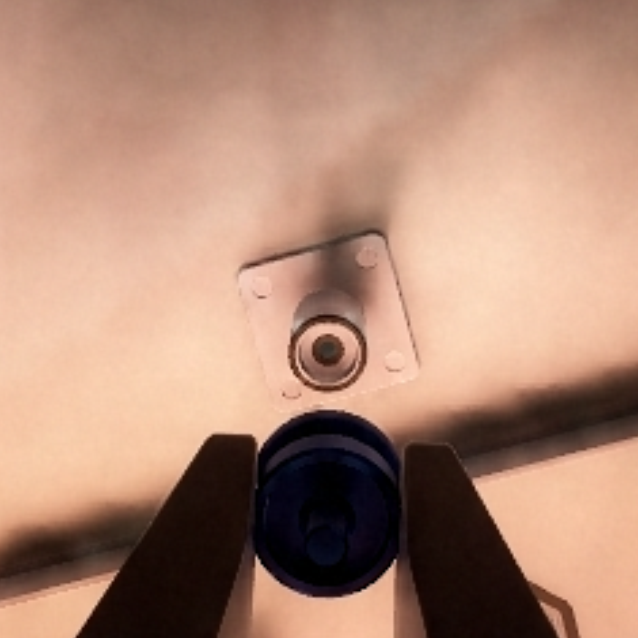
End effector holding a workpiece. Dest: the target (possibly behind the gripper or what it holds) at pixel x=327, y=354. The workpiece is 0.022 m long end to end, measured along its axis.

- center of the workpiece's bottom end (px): (328, 483)
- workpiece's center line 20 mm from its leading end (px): (326, 541)
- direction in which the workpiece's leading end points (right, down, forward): [0.01, -0.24, 0.97]

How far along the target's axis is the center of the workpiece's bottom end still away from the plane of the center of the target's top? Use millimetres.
Can't tell exactly when looking along the axis: roughly 15 to 32 mm. A side view would help.
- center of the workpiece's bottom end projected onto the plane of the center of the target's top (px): (329, 426)
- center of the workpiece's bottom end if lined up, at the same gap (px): (326, 403)

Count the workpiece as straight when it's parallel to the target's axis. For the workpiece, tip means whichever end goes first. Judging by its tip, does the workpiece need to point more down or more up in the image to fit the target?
up

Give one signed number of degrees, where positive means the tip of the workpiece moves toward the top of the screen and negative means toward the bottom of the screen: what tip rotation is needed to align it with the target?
4

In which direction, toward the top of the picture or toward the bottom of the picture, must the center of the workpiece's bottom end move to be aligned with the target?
up

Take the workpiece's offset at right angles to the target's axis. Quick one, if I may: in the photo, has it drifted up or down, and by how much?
Down, 7.8 mm
